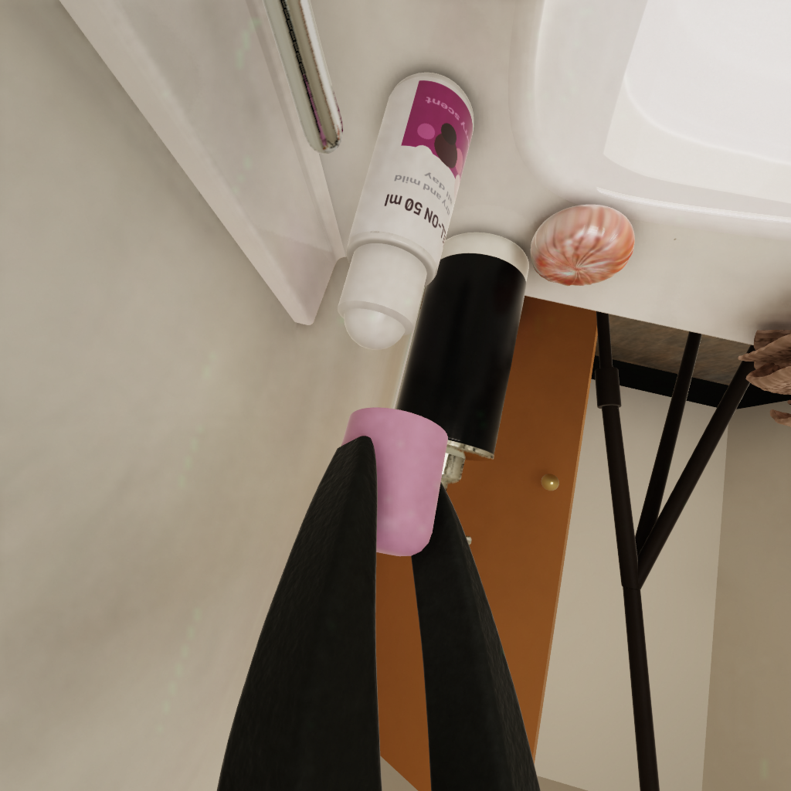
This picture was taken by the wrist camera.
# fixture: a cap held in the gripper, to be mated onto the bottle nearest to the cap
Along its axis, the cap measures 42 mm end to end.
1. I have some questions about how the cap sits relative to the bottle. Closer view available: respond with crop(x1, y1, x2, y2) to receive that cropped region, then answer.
crop(290, 300, 550, 560)
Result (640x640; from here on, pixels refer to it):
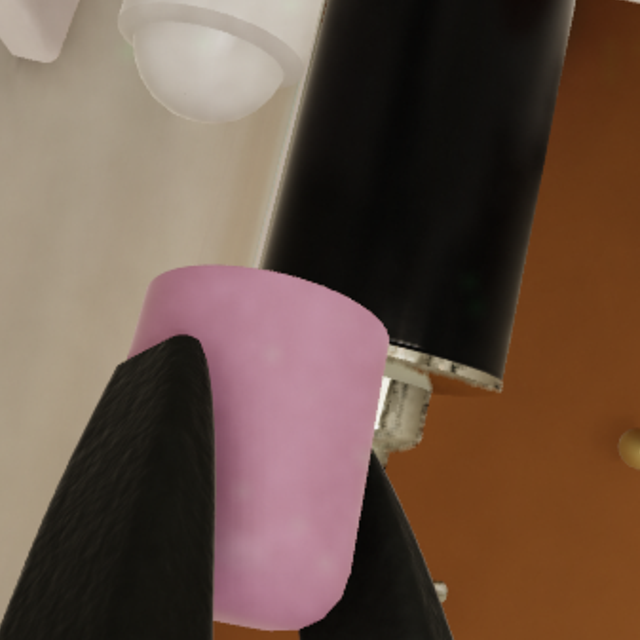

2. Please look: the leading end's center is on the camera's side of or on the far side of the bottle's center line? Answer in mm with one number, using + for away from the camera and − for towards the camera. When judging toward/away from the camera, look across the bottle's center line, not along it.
-2

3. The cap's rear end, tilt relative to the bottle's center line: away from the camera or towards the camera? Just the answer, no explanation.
towards

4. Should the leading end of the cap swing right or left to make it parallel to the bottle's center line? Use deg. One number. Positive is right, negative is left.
0

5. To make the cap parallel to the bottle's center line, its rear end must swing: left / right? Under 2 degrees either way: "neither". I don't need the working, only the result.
neither

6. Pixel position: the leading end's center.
[266, 319]

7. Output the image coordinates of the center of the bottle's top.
[192, 116]

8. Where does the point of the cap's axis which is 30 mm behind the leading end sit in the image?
[220, 523]

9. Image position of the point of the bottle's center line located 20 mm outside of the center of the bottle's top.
[159, 239]

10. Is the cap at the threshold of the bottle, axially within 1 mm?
no

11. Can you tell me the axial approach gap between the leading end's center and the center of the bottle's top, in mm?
28 mm

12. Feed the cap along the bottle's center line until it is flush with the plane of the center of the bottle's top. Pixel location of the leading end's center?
[309, 144]
